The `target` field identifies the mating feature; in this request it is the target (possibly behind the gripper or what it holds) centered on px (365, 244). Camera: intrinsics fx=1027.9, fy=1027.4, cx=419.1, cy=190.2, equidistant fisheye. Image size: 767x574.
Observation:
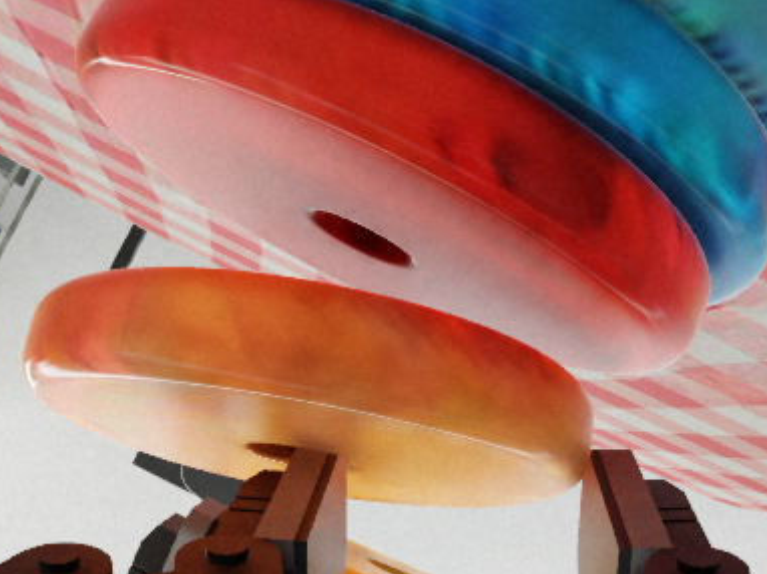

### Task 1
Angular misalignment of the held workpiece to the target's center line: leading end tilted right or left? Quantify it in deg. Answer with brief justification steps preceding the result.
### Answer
Leading end at (313, 365)
10 mm back along its center line: (302, 426)
If it were straight, that would be at (286, 422)
The difference has a component of 16.6 px right
At about 6.49 px/mm, that's 16.6 / 6.49 = 2.6 mm
Its tail end leans asin(2.6 / 10) = 15° that way, so its leading end points left
=> Left, 15°

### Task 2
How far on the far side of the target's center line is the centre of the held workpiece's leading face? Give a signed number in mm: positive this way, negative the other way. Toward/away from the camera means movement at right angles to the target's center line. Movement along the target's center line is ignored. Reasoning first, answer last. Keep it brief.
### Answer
Leading end at (313, 365), target at (365, 244)
Gap along the axis ≈ 18.2 mm
Pushed straight on, it lands at (363, 262)
Its miss has a component of 16.8 px away from the camera
Scale that way ≈ 1.21 px/mm
Offset = 16.8 / 1.21 = 13.9 mm
=> 13.9

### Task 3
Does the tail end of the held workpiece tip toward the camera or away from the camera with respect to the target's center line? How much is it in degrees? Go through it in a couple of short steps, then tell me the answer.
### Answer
If it were straight, the held workpiece would be seen about 86° from end-on
It's seen about 75° from end-on
Its tail end leans 86 - 75 = 11° toward the camera, so its leading end points away from the camera
=> Toward, 11°

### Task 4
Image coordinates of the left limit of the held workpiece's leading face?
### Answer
(49, 306)

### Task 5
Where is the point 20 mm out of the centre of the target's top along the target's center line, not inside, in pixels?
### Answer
(305, 367)

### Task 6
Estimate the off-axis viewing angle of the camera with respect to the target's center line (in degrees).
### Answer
79°

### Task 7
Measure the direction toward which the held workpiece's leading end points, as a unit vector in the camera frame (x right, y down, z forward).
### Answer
[0.14, -0.89, 0.42]

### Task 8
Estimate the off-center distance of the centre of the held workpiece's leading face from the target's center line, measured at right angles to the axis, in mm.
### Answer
13.9 mm
